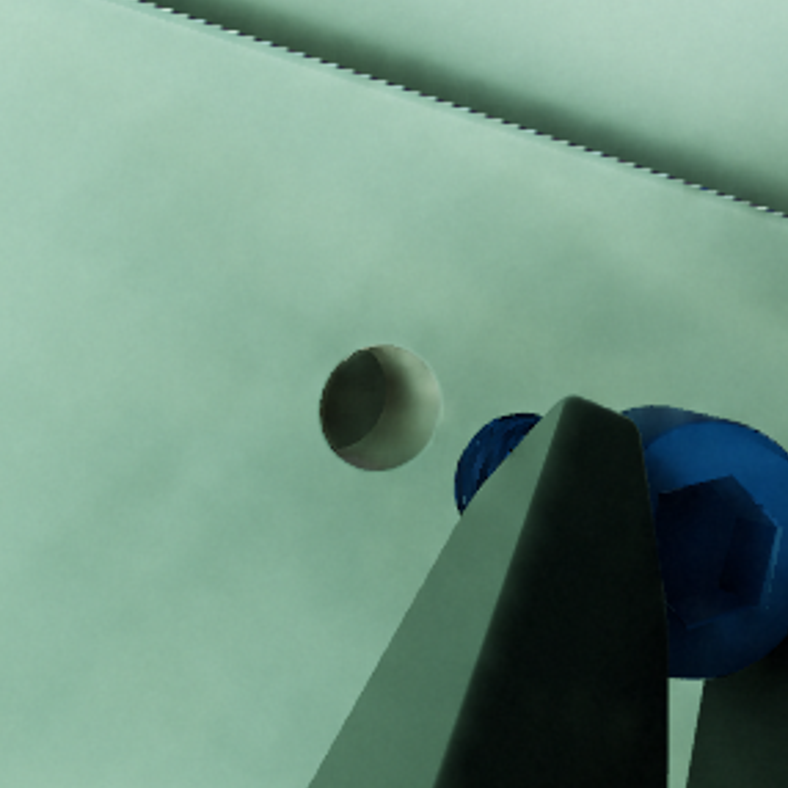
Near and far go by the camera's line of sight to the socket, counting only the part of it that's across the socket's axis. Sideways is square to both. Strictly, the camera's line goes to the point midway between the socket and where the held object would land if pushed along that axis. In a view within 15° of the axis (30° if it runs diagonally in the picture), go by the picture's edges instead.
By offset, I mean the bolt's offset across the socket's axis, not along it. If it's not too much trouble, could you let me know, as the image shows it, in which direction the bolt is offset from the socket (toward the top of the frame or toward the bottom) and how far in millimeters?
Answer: Toward the bottom of the frame, 1.7 mm
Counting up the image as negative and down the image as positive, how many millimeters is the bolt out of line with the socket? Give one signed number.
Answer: +1.7 mm
